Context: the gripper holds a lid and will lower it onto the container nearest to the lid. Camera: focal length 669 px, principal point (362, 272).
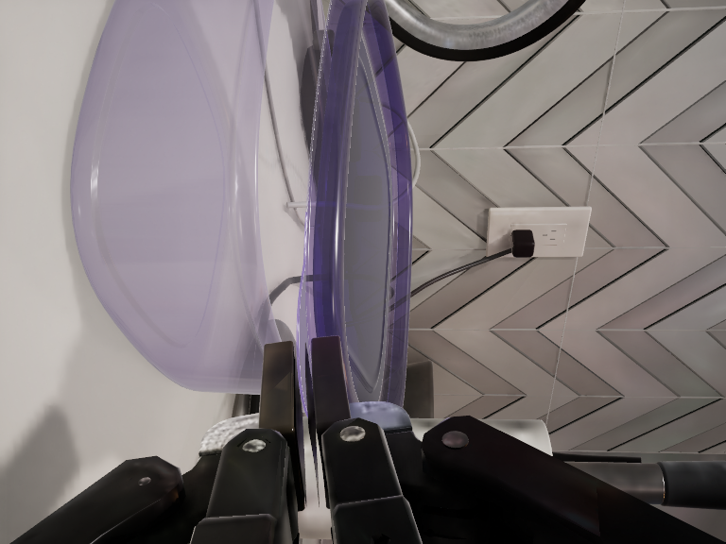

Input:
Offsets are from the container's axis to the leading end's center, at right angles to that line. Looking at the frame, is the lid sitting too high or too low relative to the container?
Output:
Too low

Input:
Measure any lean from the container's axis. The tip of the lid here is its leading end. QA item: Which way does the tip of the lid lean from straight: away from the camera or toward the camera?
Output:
The tip leans 5.2° away from the camera.

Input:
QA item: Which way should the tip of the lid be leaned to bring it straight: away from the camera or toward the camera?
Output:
The tip should be leaned 5.2° toward the camera.

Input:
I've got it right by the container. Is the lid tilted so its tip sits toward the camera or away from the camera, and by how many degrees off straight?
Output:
Tip away from the camera, 5.2°
